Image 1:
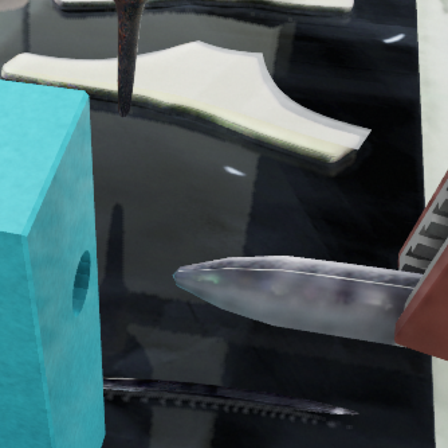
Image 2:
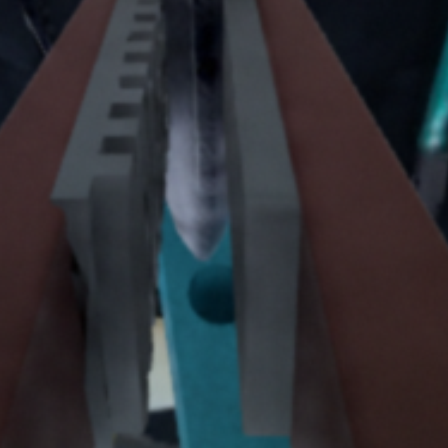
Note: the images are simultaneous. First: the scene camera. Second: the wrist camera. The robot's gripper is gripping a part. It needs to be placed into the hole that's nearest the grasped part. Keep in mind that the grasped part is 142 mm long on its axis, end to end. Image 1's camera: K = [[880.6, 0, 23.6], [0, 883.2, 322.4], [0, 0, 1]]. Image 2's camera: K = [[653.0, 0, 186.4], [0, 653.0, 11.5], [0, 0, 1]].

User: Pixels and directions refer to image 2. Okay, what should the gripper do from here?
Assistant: Shift the part 2 mm right and 3 mm to the far side. Then guide it straight in.
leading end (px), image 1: (172, 275)
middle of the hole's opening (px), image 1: (81, 283)
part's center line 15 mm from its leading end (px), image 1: (270, 291)
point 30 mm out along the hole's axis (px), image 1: (270, 319)
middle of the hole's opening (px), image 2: (218, 293)
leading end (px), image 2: (203, 256)
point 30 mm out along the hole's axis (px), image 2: (219, 168)
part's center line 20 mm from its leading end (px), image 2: (200, 166)
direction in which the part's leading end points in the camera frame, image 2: [0.03, 0.83, 0.56]
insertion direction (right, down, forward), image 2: [0.02, 0.84, 0.55]
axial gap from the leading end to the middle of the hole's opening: 14 mm
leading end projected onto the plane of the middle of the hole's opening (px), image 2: (204, 310)
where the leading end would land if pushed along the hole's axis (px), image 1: (86, 259)
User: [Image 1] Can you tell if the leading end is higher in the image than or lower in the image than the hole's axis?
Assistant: higher
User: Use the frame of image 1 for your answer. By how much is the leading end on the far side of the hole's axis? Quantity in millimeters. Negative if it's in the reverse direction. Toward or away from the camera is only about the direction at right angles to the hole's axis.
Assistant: 0
